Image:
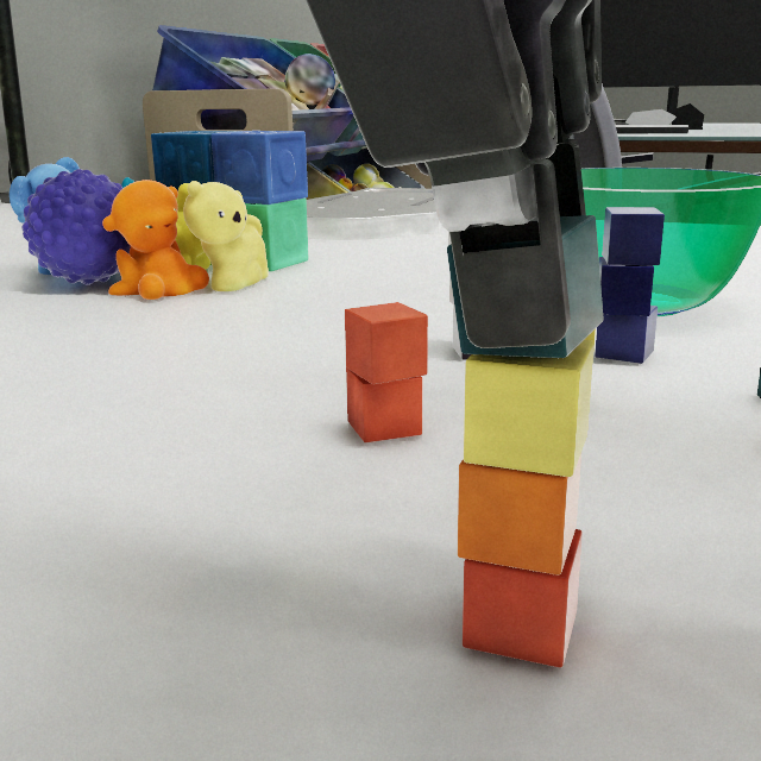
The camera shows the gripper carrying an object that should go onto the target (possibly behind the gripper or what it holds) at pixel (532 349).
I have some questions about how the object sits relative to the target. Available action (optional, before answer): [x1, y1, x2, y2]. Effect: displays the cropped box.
[420, 190, 660, 430]
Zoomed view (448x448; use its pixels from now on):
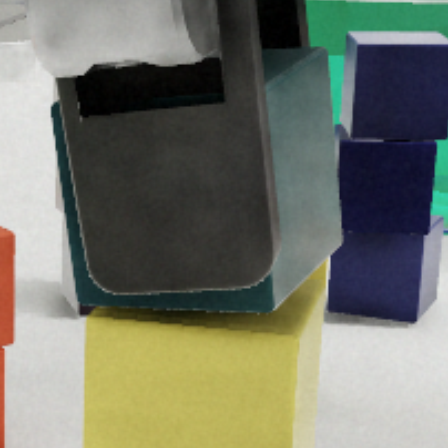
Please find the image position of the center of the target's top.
(209, 296)
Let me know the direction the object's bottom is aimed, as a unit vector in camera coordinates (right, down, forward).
[0.16, 0.93, 0.34]
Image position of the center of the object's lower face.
(211, 275)
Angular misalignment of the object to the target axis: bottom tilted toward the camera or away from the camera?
away
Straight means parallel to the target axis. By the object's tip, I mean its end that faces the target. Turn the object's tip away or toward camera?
toward
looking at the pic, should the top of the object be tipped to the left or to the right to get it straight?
right
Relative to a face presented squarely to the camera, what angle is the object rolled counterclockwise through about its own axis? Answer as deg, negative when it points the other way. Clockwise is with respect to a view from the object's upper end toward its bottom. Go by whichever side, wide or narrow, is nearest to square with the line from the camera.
-25
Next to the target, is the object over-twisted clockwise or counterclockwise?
clockwise
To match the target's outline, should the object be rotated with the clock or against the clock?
against
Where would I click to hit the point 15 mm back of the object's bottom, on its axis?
(199, 159)
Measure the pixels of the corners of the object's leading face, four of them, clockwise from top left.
(74, 307), (160, 242), (345, 245), (273, 315)
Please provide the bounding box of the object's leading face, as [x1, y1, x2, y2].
[74, 242, 345, 315]
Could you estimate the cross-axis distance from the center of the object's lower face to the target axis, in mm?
0.2
